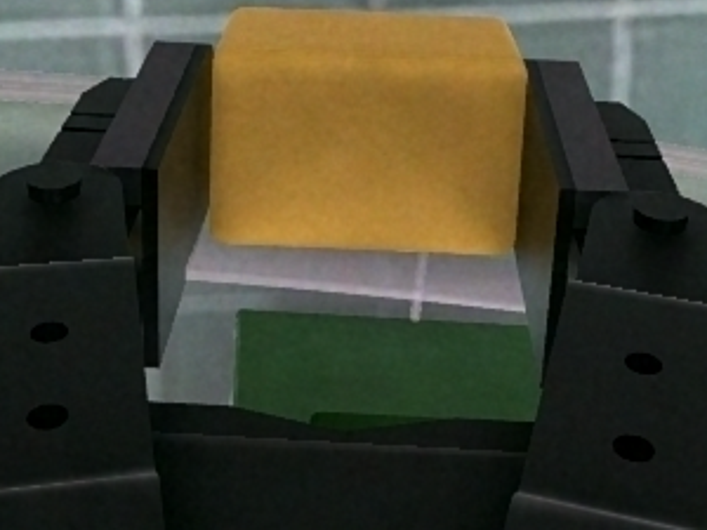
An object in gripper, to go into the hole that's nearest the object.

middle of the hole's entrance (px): x=454, y=466
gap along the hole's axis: 32.6 mm
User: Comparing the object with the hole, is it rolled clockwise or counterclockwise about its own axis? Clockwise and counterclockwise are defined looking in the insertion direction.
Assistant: clockwise
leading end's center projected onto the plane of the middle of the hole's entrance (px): x=337, y=453
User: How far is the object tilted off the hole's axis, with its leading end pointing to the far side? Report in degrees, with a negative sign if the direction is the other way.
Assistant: 1
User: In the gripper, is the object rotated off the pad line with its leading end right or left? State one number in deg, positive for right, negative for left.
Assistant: 0
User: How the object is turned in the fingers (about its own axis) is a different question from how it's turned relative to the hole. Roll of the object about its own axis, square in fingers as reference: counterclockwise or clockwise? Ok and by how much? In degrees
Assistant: counterclockwise, 1°
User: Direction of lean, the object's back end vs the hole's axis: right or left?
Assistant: left
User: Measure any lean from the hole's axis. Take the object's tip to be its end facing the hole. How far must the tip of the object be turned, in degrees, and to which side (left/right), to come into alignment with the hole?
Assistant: 3 degrees, left
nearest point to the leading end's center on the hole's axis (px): x=483, y=230
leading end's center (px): x=361, y=216
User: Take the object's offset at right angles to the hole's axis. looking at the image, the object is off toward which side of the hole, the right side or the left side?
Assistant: the left side
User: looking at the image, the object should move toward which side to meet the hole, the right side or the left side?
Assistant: the right side
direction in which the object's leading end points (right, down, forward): [-0.04, 0.98, 0.20]
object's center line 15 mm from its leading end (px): x=366, y=101
